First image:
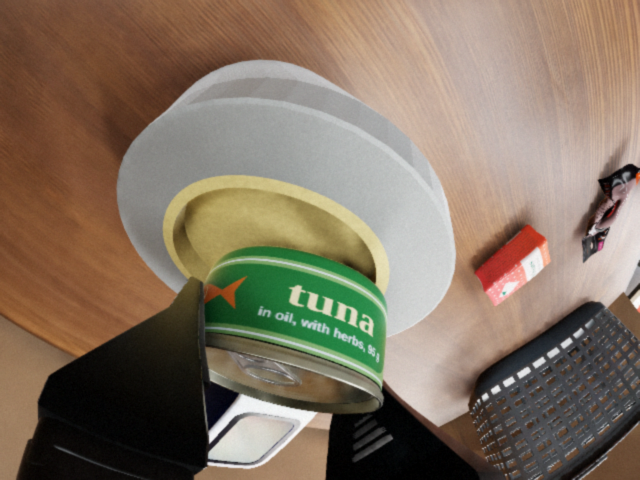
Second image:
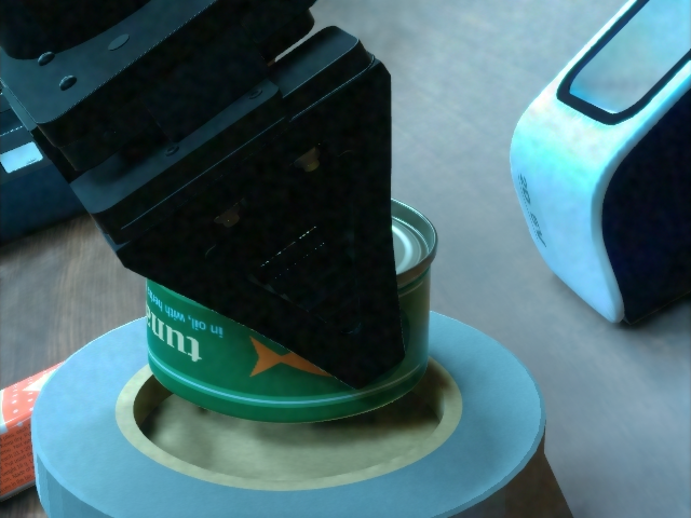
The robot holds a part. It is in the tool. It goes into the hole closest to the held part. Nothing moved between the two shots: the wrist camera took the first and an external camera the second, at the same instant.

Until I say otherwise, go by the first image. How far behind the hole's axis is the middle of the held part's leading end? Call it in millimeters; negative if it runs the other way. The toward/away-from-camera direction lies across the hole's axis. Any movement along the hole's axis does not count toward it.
13.4

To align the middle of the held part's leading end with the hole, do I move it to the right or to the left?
left

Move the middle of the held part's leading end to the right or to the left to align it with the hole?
left

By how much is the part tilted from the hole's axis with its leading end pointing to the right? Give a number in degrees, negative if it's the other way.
1

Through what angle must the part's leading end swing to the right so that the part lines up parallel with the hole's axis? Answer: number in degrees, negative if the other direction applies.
-1

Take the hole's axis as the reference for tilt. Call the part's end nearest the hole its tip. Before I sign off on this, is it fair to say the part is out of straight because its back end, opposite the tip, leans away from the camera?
Yes

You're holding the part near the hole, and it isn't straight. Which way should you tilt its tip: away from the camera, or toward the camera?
away
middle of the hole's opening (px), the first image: (268, 272)
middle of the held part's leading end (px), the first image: (296, 301)
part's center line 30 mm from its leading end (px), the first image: (277, 372)
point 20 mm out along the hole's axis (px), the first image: (252, 320)
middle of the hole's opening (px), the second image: (289, 398)
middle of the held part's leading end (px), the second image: (288, 360)
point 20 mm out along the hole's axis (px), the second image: (288, 327)
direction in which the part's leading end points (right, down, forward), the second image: [-0.02, 0.92, 0.39]
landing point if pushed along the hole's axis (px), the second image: (288, 363)
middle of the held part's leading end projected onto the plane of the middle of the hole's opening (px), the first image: (297, 299)
